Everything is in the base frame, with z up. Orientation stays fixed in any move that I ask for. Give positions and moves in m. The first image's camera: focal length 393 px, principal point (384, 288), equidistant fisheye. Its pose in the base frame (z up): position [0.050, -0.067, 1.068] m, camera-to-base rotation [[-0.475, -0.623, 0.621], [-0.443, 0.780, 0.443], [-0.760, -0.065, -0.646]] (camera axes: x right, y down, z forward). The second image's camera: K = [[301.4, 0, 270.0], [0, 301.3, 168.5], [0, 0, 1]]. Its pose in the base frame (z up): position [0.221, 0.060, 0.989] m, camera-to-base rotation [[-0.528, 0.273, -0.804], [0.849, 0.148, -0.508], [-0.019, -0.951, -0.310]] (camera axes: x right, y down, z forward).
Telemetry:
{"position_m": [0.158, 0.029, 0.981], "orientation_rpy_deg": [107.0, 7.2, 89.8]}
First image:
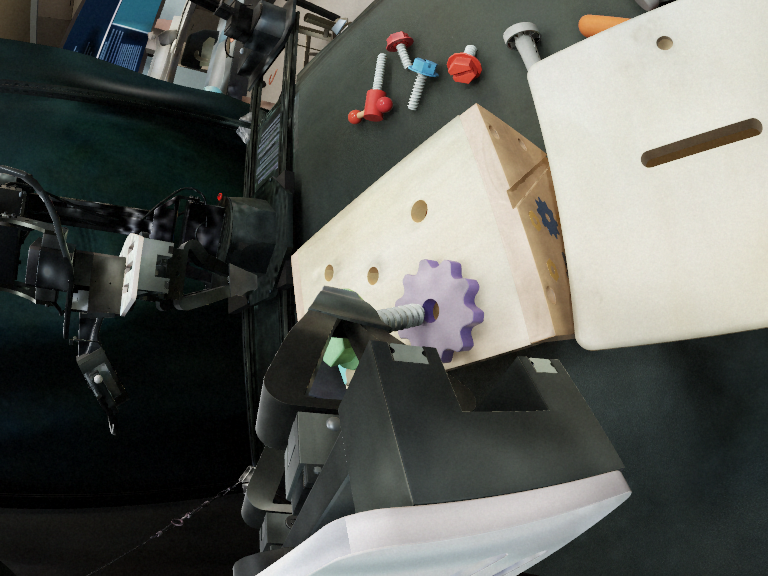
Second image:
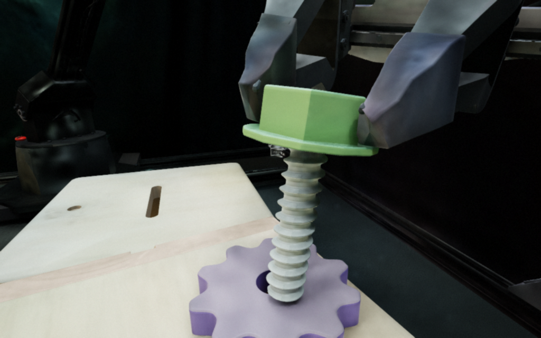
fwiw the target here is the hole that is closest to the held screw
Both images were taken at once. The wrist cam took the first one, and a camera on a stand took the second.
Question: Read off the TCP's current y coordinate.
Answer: 0.029
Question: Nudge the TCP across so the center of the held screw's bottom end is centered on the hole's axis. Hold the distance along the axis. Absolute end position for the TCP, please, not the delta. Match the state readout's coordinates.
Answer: [0.154, 0.023, 0.981]
